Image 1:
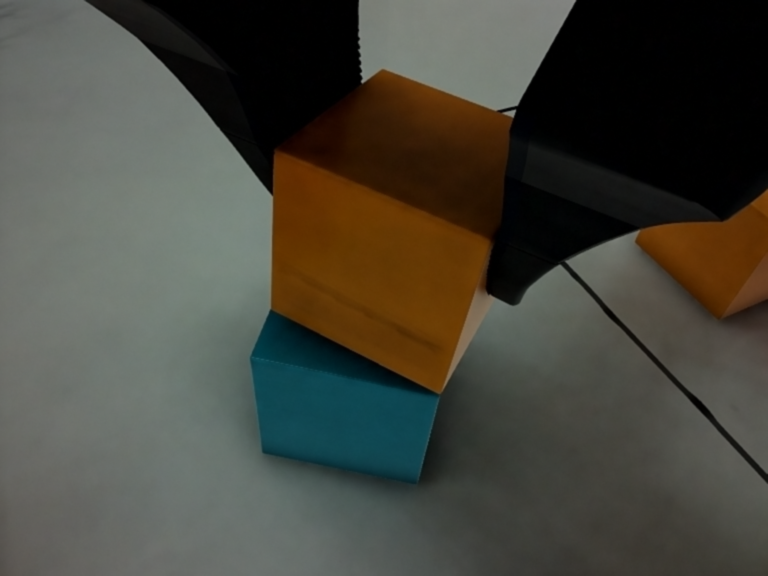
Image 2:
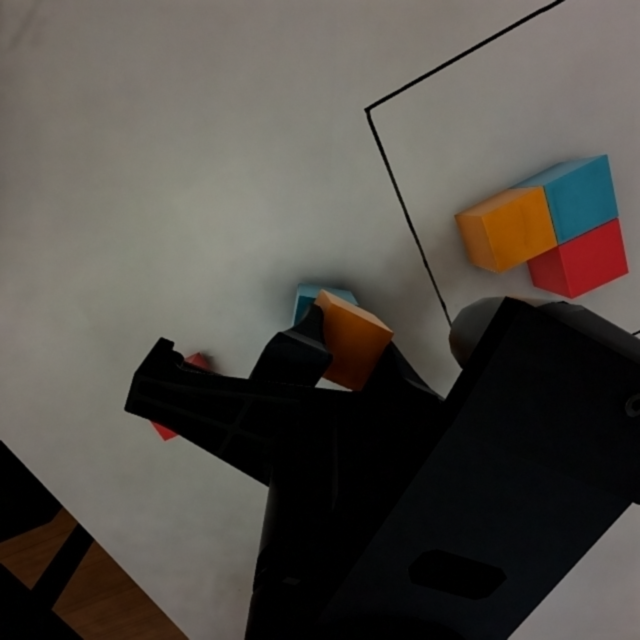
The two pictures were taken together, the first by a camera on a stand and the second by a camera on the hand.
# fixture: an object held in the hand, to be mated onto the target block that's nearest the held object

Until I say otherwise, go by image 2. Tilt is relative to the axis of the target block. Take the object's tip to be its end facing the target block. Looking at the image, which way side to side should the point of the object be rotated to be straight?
Right

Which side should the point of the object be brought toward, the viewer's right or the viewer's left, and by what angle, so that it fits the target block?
The viewer's right, 4°

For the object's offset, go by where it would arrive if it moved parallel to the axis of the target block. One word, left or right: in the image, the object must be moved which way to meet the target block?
left

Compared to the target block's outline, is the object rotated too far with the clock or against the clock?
with

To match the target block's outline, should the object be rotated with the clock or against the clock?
against

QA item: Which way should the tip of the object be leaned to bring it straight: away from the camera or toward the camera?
The tip should be leaned 2° toward the camera.

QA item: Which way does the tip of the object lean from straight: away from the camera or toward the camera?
The tip leans 2° away from the camera.

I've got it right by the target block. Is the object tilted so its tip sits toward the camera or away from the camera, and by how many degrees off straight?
Tip away from the camera, 2°
